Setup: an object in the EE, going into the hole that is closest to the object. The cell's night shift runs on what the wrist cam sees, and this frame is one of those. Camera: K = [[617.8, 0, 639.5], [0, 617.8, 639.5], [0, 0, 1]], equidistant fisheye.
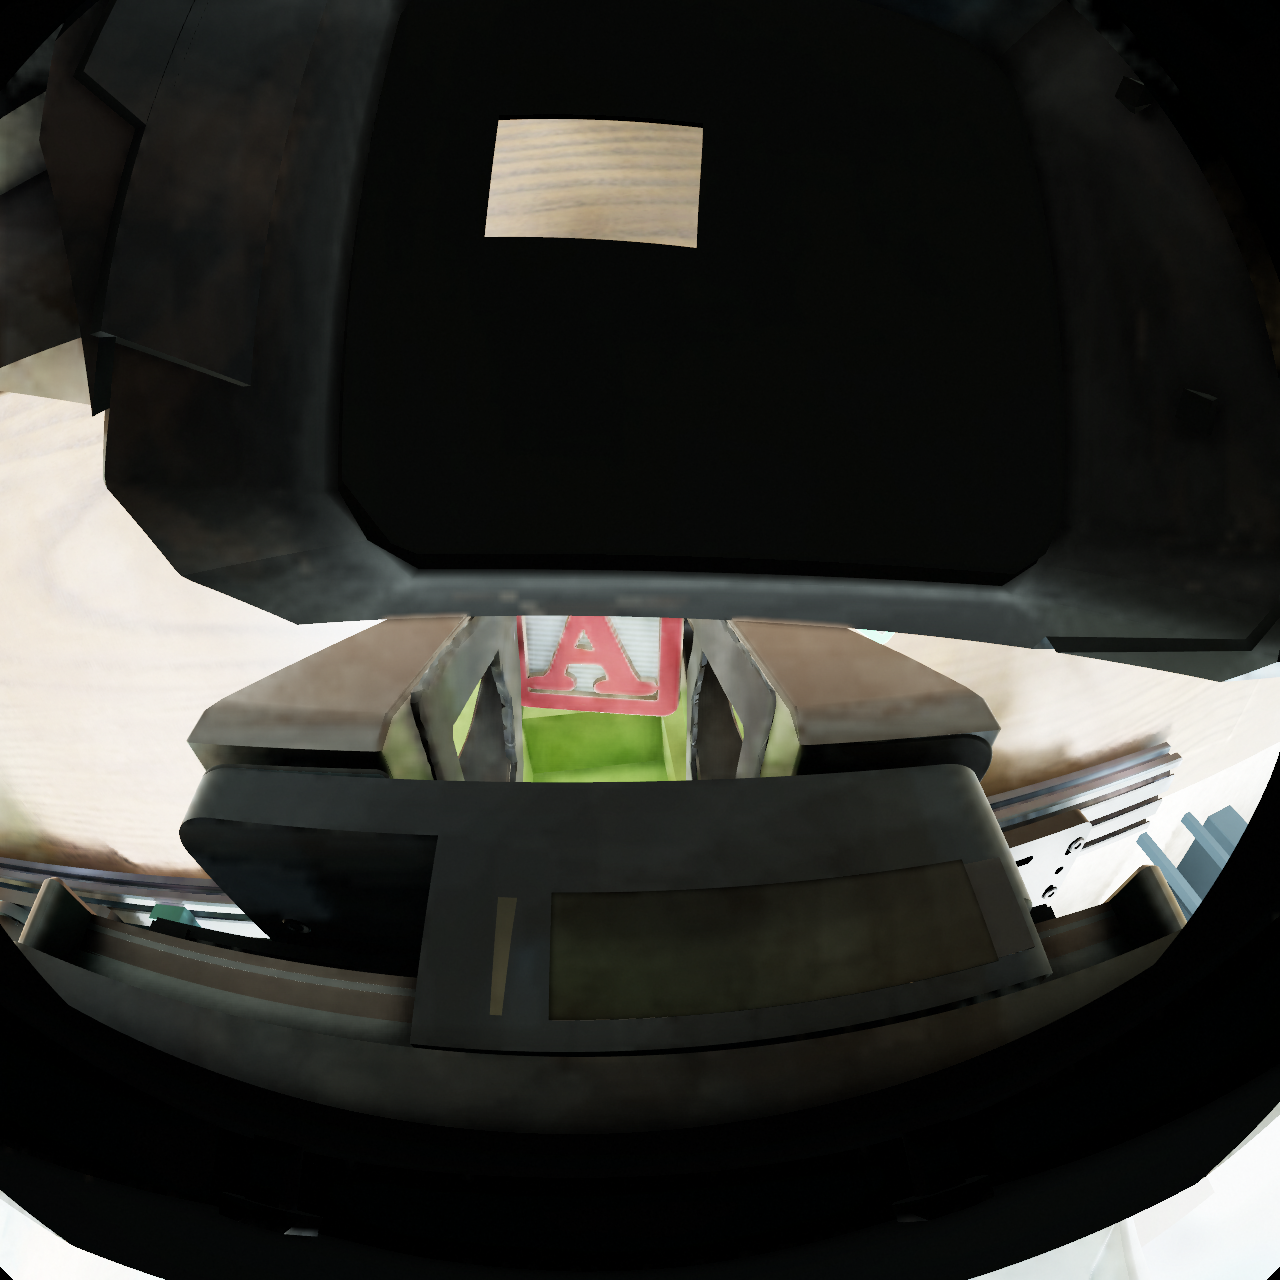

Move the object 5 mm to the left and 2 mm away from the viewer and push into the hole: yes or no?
No. Tilt the object's tail end 5.2° to the left, pivoting on its leading end. Roll it 10.2° anticlockwise, as seen from its tail end. Then make that move, and slide it straight in.
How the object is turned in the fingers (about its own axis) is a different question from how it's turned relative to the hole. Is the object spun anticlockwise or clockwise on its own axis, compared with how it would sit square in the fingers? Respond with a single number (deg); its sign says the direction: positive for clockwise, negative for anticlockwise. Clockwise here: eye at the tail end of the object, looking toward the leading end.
8.3
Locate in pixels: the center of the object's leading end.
(605, 667)
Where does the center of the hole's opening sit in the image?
(591, 757)
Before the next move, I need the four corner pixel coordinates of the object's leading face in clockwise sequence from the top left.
(549, 627), (681, 634), (675, 718), (513, 707)
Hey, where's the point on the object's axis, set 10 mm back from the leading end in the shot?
(604, 622)
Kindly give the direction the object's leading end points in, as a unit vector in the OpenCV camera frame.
[-0.01, 0.87, 0.49]
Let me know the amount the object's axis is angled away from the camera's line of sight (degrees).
58.3°
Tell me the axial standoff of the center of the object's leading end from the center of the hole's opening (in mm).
24 mm
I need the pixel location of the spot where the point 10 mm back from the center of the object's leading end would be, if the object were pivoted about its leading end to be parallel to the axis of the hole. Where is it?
(599, 622)
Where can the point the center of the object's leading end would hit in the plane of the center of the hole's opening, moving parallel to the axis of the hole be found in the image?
(617, 760)
